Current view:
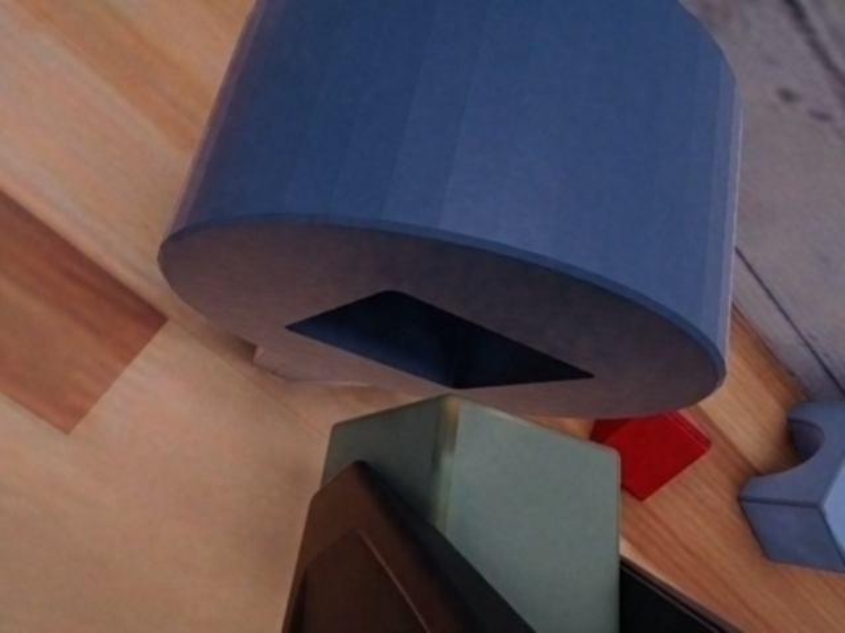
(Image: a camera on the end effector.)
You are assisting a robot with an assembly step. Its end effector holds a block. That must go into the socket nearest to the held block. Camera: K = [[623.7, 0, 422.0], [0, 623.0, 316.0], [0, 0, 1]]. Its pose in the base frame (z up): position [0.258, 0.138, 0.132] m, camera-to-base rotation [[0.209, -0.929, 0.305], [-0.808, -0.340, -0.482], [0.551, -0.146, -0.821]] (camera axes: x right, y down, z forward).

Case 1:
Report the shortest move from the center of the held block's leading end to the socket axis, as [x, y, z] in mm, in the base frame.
[0.0, 8.1, -1.9]
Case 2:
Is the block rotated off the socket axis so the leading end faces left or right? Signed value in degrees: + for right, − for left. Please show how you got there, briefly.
Leading end at [470, 434]
10 mm back along its center line: [461, 506]
If it were straight, that would be at [456, 506]
The difference has a component of 5.1 px right
At about 7.42 px/mm, that's 5.1 / 7.42 = 0.7 mm
Its back end leans asin(0.7 / 10) = 4° that way, so its leading end points left
Answer: -4
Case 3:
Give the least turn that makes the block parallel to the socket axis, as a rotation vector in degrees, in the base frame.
[0, -7, 0]
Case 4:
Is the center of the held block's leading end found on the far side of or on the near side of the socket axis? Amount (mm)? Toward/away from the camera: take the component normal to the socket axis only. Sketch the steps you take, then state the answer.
Leading end at [470, 434], socket at [430, 351]
Gap along the axis ≈ 9.9 mm
Pushed straight in, it lands at [482, 367]
Its miss has a component of 5.3 px to the far side
Scale that way ≈ 1.75 px/mm
Offset = 5.3 / 1.75 = 3.0 mm
Answer: 3.0 mm to the far side
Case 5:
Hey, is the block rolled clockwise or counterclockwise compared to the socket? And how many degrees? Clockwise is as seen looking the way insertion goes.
0°
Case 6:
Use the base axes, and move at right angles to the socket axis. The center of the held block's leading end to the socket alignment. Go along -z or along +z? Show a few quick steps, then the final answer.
Move right ≈ -7.8 mm, along [0.00, -0.82, 0.57]
Move to the far side ≈ -3.0 mm, along [0.00, -0.57, -0.82]
z: -7.8 × 0.57 + -3.0 × -0.82 = -2.0 mm
Answer: -z
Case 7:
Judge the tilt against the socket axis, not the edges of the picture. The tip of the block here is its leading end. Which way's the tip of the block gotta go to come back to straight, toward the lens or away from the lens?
Toward
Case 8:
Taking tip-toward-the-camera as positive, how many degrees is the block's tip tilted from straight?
-5 degrees
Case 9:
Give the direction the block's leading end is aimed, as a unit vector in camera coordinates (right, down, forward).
[0.14, -0.91, 0.40]
